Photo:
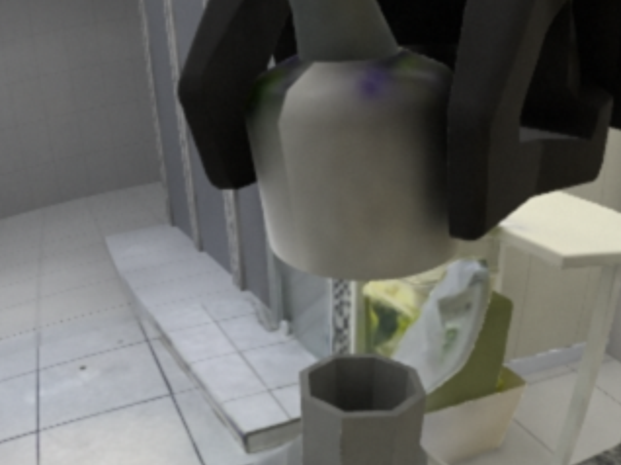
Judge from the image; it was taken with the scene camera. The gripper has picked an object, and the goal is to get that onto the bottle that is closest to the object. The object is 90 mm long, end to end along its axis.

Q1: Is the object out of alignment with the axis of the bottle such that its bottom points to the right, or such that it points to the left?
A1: right
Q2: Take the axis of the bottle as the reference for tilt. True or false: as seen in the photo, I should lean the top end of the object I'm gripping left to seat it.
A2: False
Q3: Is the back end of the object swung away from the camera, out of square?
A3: No
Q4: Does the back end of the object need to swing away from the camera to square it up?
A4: Yes
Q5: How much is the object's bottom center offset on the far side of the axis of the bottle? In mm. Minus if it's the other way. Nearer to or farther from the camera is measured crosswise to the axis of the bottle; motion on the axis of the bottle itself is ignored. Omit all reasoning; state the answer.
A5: -1.8
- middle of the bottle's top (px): (361, 382)
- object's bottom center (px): (366, 227)
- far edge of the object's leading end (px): (364, 188)
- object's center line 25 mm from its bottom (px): (347, 34)
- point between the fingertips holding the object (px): (325, 155)
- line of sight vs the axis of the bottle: 59 deg
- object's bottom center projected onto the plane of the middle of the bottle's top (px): (362, 388)
